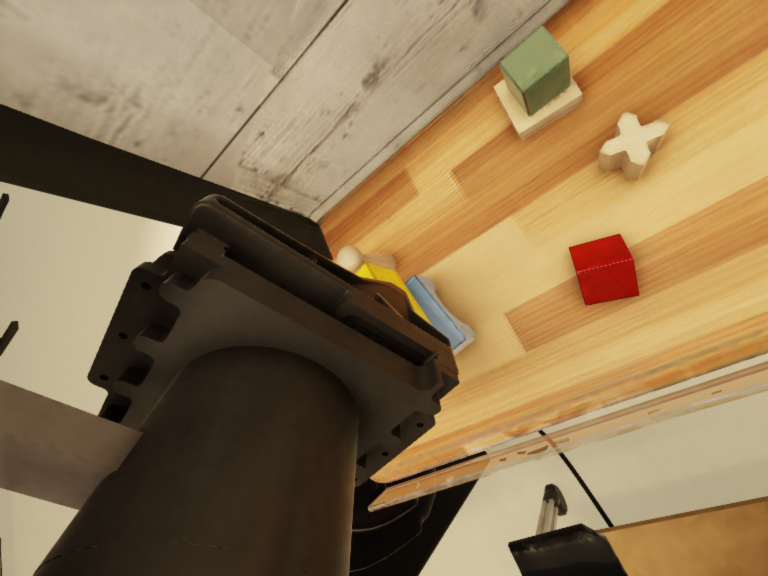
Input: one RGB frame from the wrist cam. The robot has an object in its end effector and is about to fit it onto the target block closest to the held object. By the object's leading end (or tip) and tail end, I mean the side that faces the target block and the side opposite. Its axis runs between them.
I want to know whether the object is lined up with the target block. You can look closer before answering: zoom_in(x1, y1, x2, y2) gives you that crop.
zoom_in(290, 200, 470, 380)
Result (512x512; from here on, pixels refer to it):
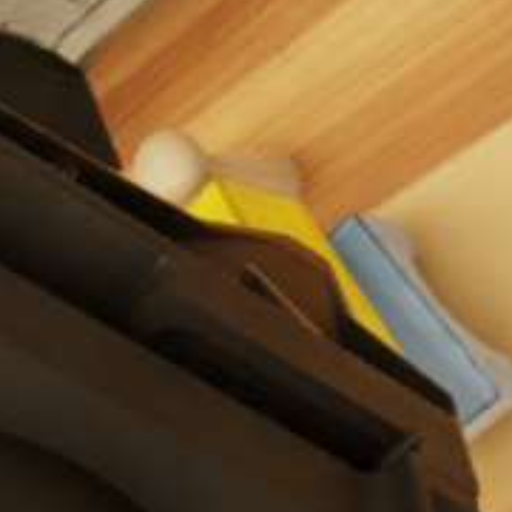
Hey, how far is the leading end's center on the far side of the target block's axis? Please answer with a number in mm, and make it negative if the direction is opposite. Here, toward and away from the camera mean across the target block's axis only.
-0.4
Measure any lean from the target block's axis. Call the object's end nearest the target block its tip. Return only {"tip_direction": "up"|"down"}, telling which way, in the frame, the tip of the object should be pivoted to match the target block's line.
{"tip_direction": "up"}
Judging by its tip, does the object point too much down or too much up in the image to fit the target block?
down
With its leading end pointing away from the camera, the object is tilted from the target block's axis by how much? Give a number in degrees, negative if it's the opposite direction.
-12
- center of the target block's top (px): (381, 336)
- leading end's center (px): (323, 339)
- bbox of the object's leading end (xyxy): [230, 202, 439, 491]
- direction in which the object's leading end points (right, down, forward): [0.67, 0.18, 0.72]
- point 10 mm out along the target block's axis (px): (364, 336)
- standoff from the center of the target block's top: 32.7 mm
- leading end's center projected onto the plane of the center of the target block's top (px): (383, 337)
